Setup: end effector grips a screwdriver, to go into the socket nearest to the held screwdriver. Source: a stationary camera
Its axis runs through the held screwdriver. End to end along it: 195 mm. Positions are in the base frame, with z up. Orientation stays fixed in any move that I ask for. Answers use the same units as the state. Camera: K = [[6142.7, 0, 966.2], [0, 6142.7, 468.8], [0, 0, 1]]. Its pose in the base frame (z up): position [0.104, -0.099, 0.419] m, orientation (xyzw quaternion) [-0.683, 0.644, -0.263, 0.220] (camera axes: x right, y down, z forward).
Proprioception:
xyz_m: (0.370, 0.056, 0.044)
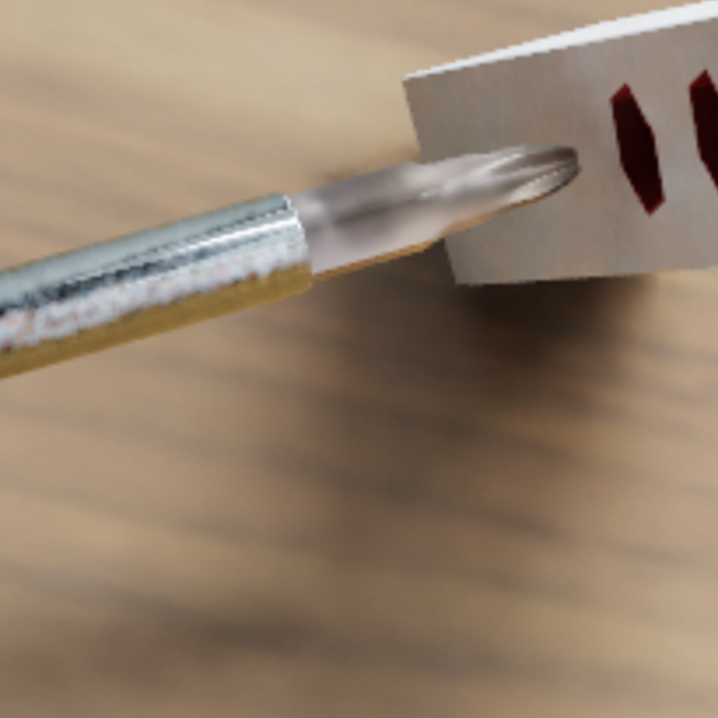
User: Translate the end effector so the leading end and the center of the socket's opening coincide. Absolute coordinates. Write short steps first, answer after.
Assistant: Now at (0.370, 0.056, 0.044)
Move by (-0.002, -0.005, 0.004)
x: 0.370 - 0.002 = 0.368
y: 0.056 - 0.005 = 0.051
z: 0.044 + 0.004 = 0.048
So: (0.368, 0.051, 0.048)
